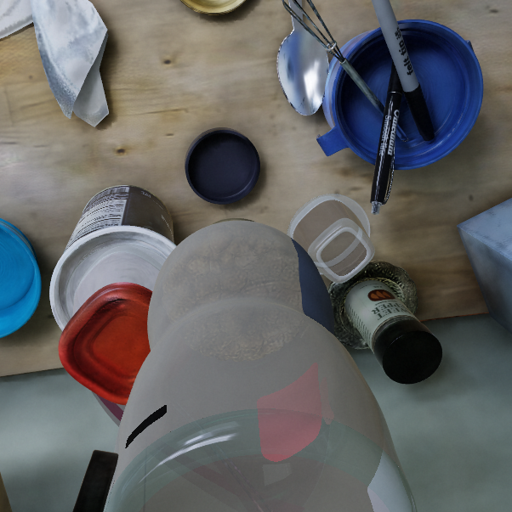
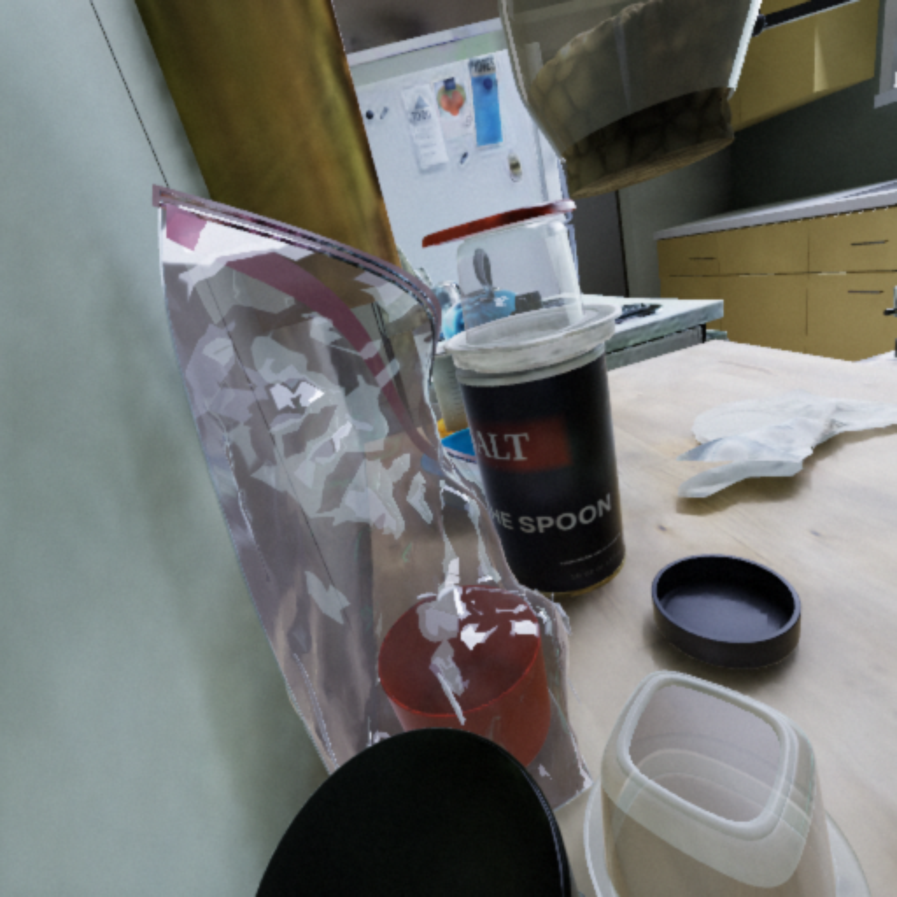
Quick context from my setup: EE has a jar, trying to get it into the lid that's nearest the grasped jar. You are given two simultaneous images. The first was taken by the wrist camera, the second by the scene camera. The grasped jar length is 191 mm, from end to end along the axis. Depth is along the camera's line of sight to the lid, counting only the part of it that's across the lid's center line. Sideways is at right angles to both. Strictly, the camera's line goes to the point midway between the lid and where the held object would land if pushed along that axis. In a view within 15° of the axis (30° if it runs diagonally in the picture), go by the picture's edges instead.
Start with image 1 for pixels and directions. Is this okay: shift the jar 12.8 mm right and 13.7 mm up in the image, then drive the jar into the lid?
Not yet. Tilt the jar's tail end 5.1° right, pivoting on its leading end. Then make that move, and slide it straight in.
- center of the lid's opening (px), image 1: (223, 168)
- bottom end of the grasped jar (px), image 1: (235, 267)
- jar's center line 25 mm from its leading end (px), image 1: (236, 286)
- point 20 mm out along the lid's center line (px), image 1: (225, 173)
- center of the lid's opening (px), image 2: (721, 593)
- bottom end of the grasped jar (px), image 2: (646, 172)
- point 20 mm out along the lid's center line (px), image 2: (719, 560)
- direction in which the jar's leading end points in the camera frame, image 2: [0.27, 0.92, 0.28]
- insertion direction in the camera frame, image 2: [0.24, 0.90, 0.36]
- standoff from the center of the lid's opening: 194.8 mm
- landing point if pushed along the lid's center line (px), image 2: (680, 584)
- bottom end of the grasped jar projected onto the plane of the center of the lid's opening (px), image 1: (208, 184)
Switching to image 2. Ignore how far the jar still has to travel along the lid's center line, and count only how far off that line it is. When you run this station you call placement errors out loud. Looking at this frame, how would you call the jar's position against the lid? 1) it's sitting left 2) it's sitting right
1
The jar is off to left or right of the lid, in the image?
Left
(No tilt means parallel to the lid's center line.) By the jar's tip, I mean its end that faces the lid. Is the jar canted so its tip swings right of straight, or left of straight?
Right
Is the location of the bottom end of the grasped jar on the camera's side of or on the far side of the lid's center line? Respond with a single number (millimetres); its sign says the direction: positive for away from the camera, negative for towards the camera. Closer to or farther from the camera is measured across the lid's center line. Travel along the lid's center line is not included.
4.8
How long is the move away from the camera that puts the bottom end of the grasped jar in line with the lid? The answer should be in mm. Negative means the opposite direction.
-4.8
